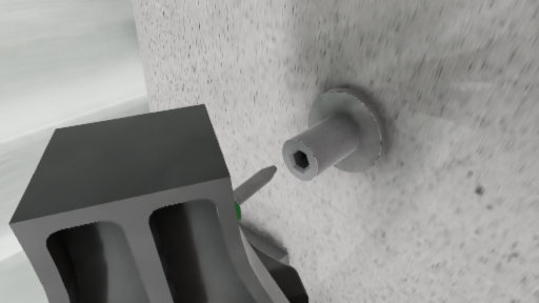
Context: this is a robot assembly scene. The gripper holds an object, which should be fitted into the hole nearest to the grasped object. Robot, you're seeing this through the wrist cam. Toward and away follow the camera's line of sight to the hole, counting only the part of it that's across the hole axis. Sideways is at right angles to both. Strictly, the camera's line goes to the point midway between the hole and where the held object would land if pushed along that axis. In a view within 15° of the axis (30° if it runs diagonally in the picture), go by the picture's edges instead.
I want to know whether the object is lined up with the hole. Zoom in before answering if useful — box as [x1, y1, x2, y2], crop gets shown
[210, 100, 320, 210]
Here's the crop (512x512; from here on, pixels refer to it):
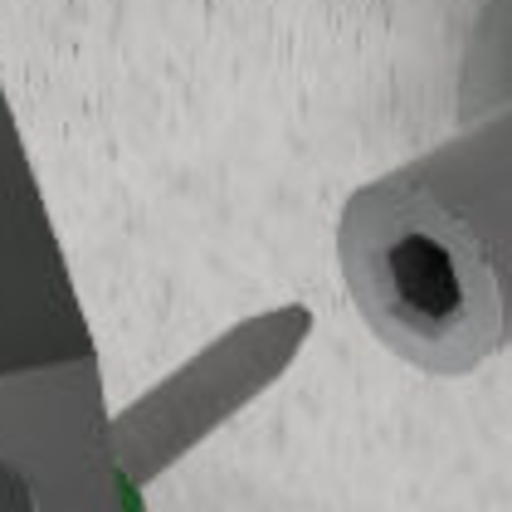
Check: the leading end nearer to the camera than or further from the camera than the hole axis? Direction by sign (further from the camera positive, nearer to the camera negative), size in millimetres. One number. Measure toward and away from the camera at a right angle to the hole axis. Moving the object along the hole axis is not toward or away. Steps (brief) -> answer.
Leading end at [303, 314], hole at [414, 280]
Gap along the axis ≈ 7.5 mm
Pushed straight in, it lands at [352, 284]
Its miss has a component of 54.3 px further from the camera
Scale that way ≈ 5.97 px/mm
Offset = 54.3 / 5.97 = 9.1 mm
Answer: 9.1
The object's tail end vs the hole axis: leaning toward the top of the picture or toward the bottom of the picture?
down
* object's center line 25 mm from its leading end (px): [137, 445]
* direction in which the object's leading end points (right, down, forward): [0.63, -0.46, 0.62]
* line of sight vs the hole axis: 51 degrees
